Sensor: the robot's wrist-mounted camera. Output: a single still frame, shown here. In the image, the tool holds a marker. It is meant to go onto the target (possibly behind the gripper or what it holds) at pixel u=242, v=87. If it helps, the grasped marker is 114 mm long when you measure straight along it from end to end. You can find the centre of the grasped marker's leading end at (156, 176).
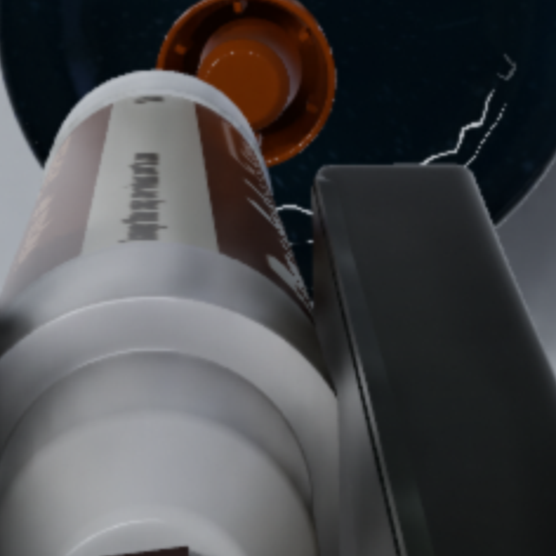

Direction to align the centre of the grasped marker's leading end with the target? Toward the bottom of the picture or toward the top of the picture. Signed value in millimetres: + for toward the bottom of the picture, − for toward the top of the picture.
-4.3
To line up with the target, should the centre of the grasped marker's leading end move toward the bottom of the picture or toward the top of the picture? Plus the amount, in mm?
4.3 mm up
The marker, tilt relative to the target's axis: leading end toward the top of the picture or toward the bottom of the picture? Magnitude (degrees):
1° down
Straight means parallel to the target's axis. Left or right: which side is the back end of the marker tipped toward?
Right
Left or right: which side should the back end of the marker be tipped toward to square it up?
Left
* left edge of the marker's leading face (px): (49, 176)
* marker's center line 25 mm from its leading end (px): (155, 224)
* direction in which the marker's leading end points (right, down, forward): [-0.05, -0.19, 0.98]
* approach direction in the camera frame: [0.05, -0.21, 0.98]
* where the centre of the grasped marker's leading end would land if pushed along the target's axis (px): (182, 130)
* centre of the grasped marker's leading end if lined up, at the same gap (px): (224, 126)
